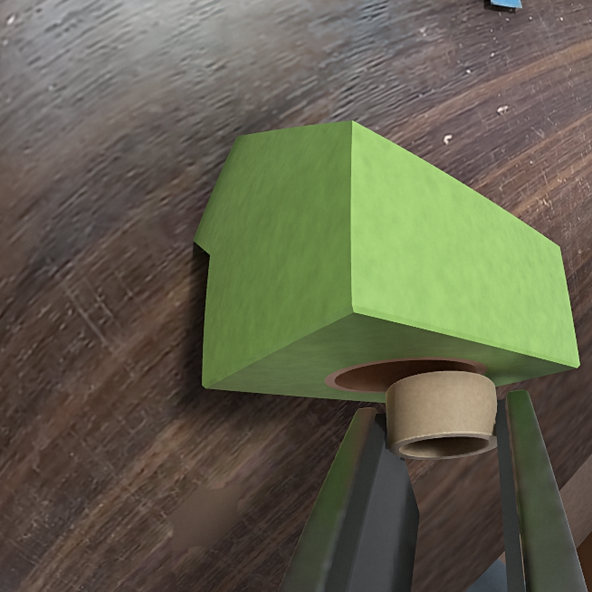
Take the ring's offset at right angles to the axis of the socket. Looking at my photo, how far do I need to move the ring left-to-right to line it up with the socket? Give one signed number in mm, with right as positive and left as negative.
-6.1 mm
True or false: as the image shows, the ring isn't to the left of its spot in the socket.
True
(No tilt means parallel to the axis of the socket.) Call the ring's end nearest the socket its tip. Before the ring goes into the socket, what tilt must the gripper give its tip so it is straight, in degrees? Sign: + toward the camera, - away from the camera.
+10°
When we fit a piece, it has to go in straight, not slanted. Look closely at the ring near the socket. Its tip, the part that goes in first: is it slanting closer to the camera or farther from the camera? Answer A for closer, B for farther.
B
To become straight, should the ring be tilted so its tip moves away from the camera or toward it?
It should be tilted so its tip moves toward the camera.
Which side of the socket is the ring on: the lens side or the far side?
the far side
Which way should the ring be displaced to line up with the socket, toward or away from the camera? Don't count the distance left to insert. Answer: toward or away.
toward
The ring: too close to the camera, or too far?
Too far
